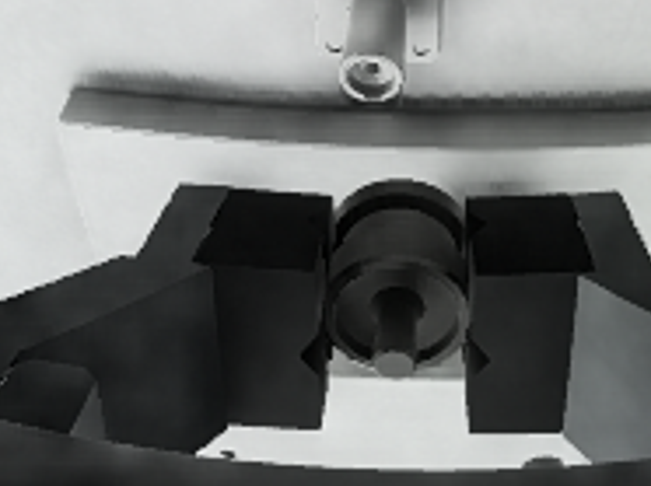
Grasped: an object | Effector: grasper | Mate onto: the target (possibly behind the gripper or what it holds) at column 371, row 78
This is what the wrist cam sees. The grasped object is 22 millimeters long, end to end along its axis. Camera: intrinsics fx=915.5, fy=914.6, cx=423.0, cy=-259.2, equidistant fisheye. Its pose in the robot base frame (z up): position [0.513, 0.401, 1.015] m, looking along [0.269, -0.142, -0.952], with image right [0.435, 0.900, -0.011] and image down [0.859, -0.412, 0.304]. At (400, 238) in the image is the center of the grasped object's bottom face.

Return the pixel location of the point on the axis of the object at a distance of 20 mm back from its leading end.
(395, 350)
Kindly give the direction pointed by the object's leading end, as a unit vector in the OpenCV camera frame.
[0.00, 0.02, 1.00]
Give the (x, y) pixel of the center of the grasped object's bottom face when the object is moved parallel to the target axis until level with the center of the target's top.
(406, 76)
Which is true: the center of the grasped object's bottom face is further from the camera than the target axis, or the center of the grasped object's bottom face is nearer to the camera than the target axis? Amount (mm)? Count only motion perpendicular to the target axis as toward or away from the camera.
Nearer, 0.7 mm
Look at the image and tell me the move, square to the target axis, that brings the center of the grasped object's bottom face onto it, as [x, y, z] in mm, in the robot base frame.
[-1.6, -4.2, 0.0]
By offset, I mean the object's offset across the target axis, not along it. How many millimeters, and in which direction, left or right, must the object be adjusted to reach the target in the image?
4.5 mm, left
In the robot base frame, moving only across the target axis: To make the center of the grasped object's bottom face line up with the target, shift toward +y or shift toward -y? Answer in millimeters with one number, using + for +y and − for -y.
-4.2
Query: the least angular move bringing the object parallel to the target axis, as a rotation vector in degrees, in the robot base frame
[9, 17, 0]
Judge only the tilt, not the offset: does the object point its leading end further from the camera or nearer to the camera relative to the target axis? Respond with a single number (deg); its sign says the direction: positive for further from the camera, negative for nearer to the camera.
19
